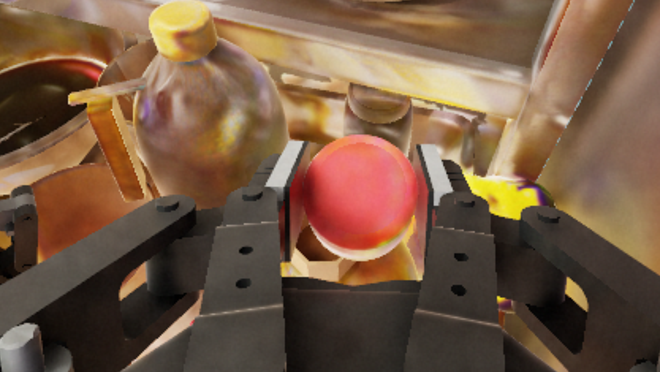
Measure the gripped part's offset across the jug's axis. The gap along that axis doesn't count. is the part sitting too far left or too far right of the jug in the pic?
too far right
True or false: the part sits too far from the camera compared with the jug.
False
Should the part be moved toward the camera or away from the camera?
away from the camera
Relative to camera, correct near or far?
Far
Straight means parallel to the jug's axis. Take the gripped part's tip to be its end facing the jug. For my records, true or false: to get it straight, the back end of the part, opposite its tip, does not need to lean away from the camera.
False
